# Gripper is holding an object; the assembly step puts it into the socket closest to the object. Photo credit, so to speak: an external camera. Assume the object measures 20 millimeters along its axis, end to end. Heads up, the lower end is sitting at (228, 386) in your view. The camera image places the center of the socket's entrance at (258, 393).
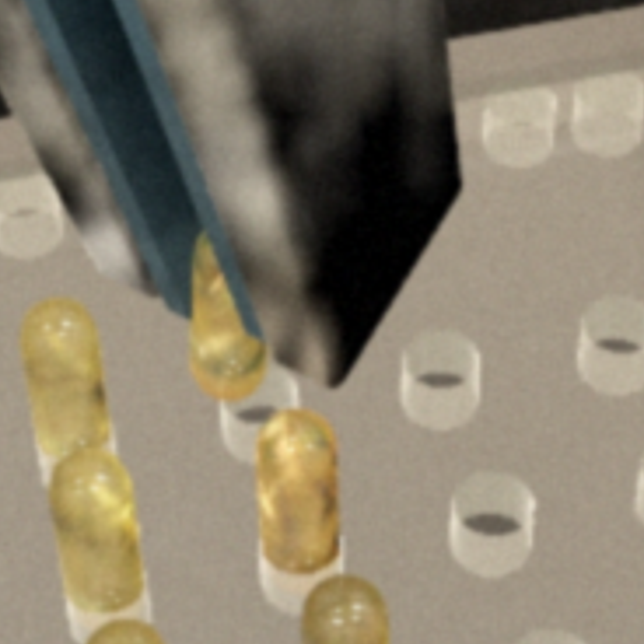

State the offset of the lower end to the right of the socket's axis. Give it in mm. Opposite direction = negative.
-2.4
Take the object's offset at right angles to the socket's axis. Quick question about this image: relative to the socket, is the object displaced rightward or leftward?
It's displaced leftward.
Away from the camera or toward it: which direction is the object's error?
Toward the camera.
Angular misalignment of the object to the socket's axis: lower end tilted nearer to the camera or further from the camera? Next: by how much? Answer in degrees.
3 degrees further
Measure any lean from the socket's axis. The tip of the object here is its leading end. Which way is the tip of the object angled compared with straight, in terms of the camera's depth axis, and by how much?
Away from the camera, 3°
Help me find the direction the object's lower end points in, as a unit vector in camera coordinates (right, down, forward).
[-0.01, 0.64, 0.77]
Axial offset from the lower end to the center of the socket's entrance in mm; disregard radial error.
5.4 mm
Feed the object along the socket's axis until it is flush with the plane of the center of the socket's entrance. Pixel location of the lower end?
(232, 429)
